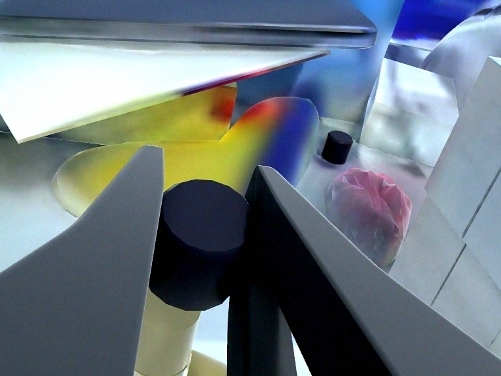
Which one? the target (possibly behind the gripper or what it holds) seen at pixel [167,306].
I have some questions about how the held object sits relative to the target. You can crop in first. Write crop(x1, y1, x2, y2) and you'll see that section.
crop(40, 66, 350, 376)
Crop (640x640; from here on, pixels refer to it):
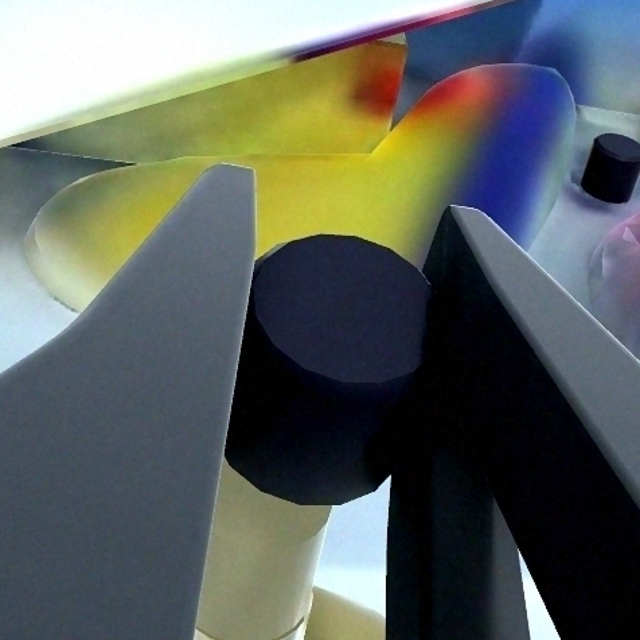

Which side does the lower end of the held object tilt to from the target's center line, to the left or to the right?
Left

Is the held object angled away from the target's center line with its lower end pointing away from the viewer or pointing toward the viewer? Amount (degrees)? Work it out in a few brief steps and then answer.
Lower end at (309, 422)
10 mm back along its center line: (336, 341)
If it were straight, that would be at (331, 318)
The difference has a component of 18.5 px toward the viewer
At about 8.47 px/mm, that's 18.5 / 8.47 = 2.2 mm
Its upper end leans asin(2.2 / 10) = 13° that way, so its lower end points away from the viewer
Answer: 13° away

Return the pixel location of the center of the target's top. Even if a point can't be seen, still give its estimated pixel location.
(263, 495)

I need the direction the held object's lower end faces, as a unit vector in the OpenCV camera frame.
[-0.27, 0.67, 0.69]

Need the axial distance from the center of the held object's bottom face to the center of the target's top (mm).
10.7

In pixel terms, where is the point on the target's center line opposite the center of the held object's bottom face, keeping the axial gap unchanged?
(282, 397)

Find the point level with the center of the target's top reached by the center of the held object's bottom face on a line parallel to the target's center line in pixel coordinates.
(287, 520)
